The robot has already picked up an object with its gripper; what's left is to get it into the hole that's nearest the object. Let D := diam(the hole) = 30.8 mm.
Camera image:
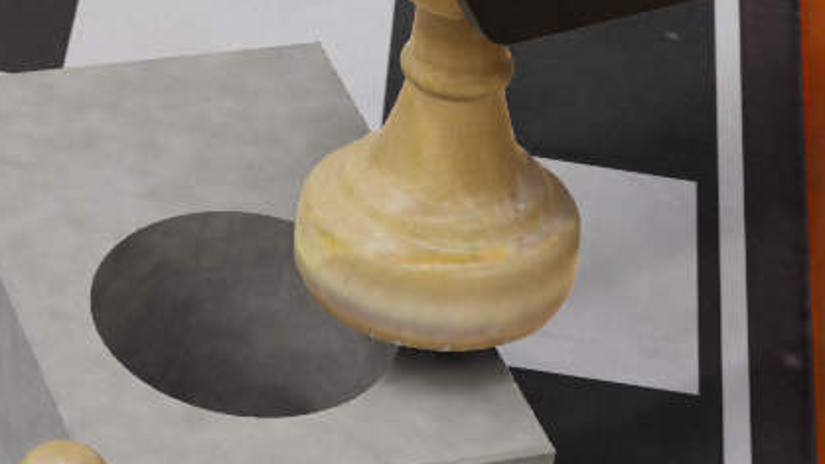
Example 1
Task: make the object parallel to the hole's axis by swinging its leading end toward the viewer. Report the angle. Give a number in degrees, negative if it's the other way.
-7

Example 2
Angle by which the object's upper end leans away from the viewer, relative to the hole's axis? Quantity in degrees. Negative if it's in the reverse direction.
7

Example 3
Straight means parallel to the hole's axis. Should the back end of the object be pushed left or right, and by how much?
Right, 4°

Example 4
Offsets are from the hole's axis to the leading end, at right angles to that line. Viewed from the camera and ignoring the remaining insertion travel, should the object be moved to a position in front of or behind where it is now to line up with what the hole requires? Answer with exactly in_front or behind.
in_front

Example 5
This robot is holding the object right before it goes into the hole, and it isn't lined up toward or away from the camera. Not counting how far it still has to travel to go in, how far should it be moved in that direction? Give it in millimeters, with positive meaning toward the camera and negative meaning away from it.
+6.0 mm
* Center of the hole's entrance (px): [246, 311]
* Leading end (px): [432, 277]
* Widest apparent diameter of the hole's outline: 313 px
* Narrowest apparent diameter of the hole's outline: 202 px
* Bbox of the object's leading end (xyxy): [296, 204, 569, 355]
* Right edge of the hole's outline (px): [400, 340]
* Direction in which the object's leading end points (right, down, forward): [-0.08, 0.83, 0.56]
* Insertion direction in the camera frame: [-0.14, 0.75, 0.65]
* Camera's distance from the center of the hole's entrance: 33.1 cm
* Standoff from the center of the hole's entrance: 3.7 mm
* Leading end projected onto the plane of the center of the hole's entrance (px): [426, 306]
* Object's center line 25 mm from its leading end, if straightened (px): [476, 76]
